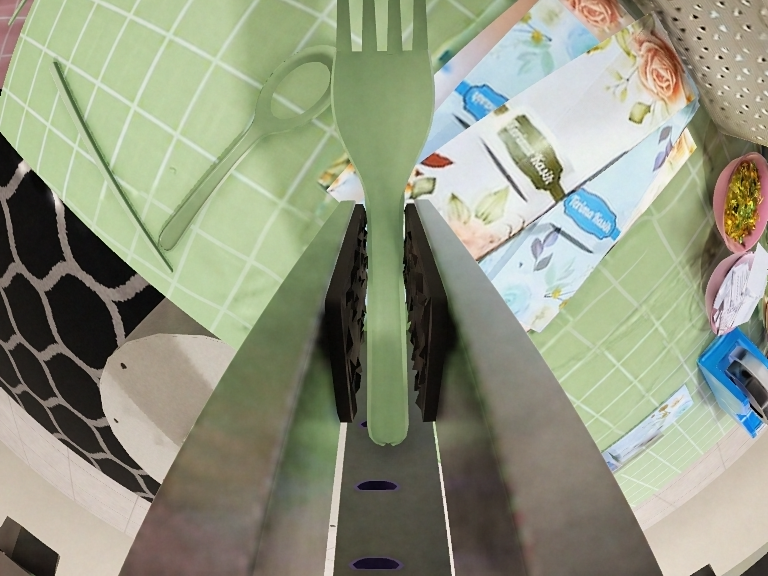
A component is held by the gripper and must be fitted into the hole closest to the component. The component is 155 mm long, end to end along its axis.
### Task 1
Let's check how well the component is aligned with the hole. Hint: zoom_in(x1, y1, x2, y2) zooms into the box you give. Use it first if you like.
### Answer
zoom_in(280, 350, 490, 560)
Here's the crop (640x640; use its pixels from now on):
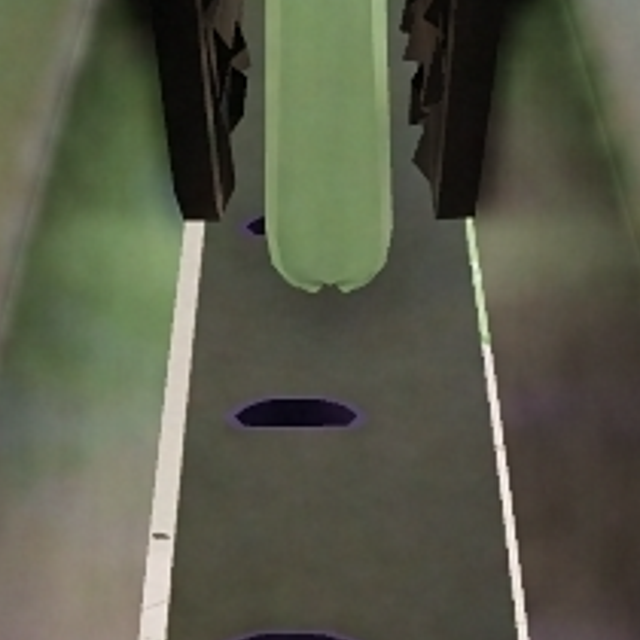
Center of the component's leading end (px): (329, 285)
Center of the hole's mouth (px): (296, 412)
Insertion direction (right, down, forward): [0.02, 0.89, 0.46]
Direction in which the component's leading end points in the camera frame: [0.01, 0.88, 0.47]
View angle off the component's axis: 36.2°
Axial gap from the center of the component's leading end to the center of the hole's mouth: 16.2 mm
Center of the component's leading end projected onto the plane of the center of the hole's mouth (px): (330, 352)

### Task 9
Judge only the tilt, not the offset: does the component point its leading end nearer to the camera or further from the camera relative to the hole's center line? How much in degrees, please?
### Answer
0.9° further

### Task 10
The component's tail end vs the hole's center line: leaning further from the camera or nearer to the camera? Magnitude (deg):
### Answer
0.9° nearer

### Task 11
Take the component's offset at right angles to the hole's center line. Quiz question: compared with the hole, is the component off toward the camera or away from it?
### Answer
Away from it

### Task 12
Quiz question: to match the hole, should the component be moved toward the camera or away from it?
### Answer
Toward it
